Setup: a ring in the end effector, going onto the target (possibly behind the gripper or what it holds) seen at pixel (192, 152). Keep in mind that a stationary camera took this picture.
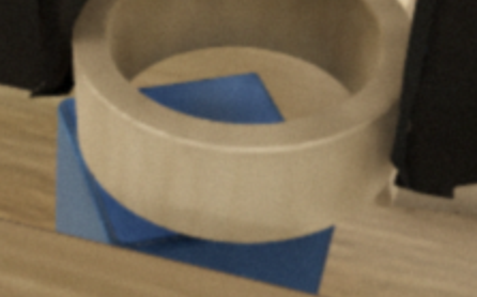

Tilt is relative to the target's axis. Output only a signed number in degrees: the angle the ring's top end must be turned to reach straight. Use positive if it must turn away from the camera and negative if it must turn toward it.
2
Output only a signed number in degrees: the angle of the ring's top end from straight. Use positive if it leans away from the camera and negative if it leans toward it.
-2
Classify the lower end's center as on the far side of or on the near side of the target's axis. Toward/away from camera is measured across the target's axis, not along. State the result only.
Far side
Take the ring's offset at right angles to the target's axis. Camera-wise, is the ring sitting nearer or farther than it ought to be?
farther
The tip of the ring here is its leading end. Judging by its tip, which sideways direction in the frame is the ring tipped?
Right
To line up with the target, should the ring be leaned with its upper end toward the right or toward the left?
Its upper end should be leaned toward the right.
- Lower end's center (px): (237, 126)
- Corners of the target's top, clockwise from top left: (53, 95), (258, 67), (345, 214), (112, 253)
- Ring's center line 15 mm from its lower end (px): (243, 33)
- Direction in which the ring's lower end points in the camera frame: [0.03, 0.72, 0.69]
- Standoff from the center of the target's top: 3 mm
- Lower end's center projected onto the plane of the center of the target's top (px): (234, 146)
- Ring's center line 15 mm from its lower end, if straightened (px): (252, 31)
